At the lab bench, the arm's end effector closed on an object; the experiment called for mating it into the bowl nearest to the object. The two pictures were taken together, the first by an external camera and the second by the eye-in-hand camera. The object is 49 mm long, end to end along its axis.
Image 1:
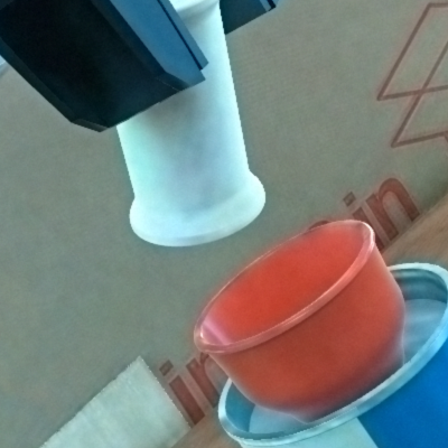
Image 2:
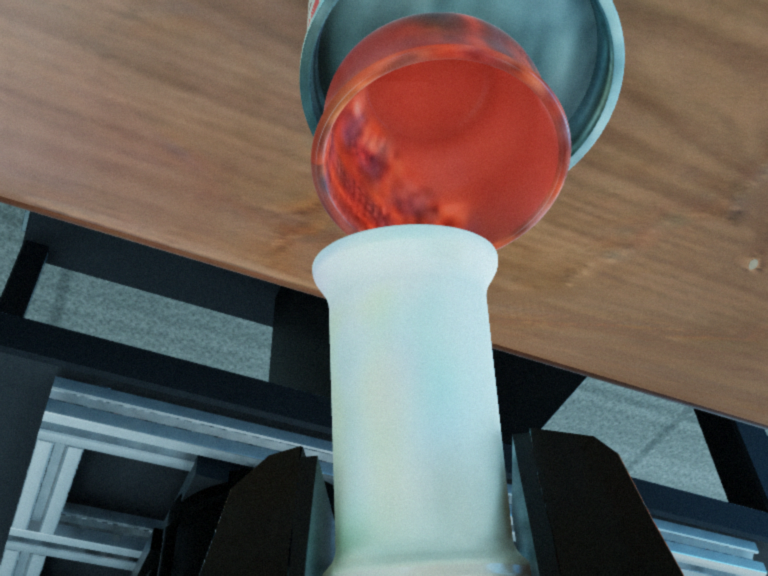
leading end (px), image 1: (197, 209)
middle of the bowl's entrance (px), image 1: (278, 282)
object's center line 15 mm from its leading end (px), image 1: (183, 147)
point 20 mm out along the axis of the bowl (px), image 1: (230, 211)
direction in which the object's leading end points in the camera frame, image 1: [0.23, 0.81, 0.54]
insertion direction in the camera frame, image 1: [0.58, 0.78, 0.25]
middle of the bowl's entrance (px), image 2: (441, 167)
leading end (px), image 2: (404, 263)
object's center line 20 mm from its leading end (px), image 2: (413, 385)
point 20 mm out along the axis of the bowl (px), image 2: (451, 237)
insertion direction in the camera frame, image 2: [-0.03, -0.68, 0.74]
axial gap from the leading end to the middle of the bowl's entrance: 26.1 mm
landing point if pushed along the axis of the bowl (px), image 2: (397, 168)
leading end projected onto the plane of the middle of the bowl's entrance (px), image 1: (263, 303)
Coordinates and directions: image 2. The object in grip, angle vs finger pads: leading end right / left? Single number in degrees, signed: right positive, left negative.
1
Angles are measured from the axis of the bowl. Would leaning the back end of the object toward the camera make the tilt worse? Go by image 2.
No
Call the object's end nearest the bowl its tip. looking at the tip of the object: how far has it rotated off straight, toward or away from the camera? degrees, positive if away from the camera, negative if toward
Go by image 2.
-26°
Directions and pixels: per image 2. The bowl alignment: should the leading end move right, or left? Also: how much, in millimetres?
8.0 mm right
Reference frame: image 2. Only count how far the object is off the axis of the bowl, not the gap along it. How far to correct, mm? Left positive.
-8.0 mm
